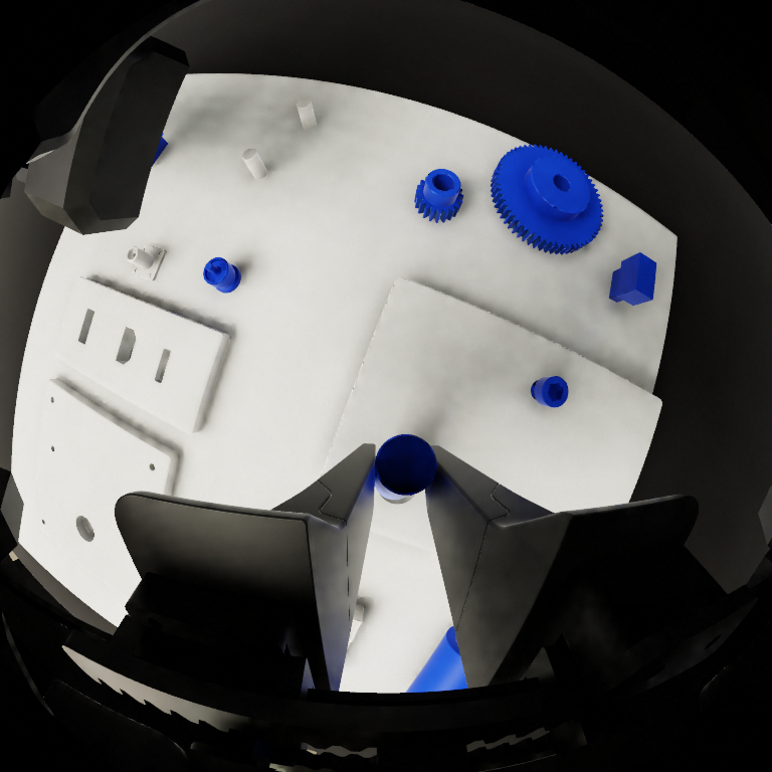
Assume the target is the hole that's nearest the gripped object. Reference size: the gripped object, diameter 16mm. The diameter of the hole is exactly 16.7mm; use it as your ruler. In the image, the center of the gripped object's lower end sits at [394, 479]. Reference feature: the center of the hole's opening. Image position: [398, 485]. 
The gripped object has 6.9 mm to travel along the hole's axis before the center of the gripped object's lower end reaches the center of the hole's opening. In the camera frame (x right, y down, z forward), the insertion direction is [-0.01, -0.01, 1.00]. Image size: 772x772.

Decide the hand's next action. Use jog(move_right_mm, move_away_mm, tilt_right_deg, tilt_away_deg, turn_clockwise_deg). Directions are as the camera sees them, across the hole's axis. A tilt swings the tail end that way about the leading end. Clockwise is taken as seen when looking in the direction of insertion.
jog(1.2, 4.6, -4, 20, 0)

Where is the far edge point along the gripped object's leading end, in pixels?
[398, 499]

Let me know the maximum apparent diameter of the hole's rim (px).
41

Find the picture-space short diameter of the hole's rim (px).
38

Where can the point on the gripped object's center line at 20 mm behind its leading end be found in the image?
[398, 474]

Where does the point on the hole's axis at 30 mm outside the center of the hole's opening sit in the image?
[402, 510]

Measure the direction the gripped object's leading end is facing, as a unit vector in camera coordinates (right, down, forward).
[-0.04, 0.34, 0.94]

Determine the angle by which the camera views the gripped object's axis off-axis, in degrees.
5.9

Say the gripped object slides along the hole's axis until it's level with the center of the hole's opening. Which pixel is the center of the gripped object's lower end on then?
[393, 475]

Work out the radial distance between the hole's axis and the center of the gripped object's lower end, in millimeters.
4.7
